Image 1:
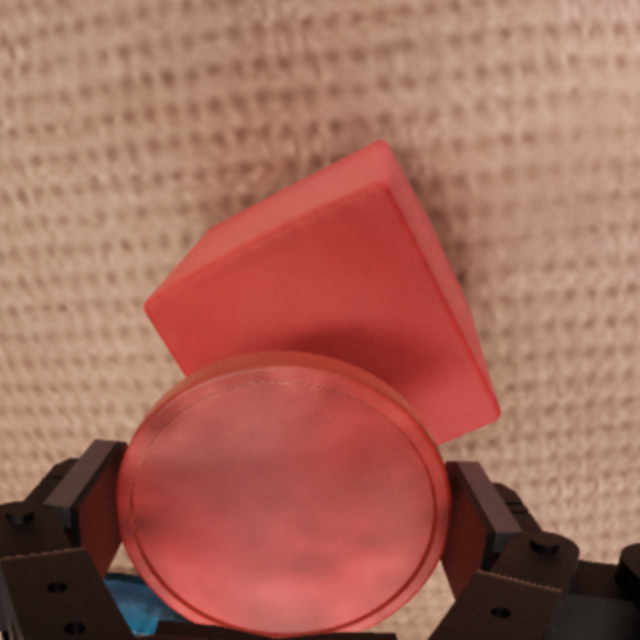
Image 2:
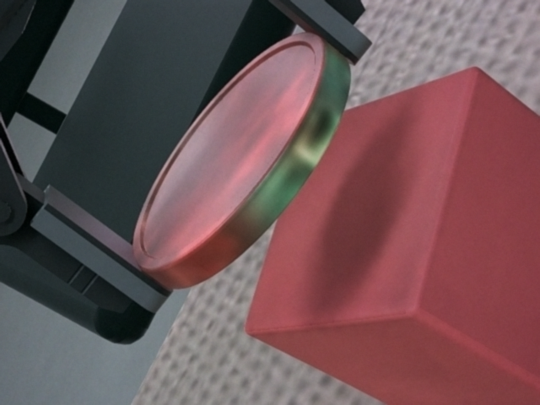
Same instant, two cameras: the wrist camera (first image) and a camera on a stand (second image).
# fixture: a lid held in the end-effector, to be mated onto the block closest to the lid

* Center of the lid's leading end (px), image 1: [283, 503]
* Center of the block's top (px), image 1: [322, 364]
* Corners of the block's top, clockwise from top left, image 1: [134, 304], [381, 175], [504, 420], [275, 510]
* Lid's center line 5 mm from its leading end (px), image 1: [282, 515]
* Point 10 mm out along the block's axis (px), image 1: [318, 383]
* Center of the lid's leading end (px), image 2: [250, 167]
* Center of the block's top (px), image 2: [351, 204]
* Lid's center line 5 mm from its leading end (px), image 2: [234, 155]
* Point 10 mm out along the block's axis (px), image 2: [324, 188]
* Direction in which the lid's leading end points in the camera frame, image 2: [0.74, 0.57, 0.36]
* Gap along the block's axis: 39 mm
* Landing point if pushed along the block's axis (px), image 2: [365, 236]
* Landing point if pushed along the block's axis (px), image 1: [303, 411]

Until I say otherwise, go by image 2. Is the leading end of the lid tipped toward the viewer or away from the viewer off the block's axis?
Toward

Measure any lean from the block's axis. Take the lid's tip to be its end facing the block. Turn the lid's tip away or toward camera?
away

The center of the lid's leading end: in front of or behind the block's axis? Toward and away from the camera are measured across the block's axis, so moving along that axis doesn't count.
In front

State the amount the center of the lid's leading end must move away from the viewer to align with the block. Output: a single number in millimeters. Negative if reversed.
14

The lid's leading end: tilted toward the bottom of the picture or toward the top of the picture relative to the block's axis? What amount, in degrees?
Down, 6 degrees

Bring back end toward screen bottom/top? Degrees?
Toward screen bottom, 6°
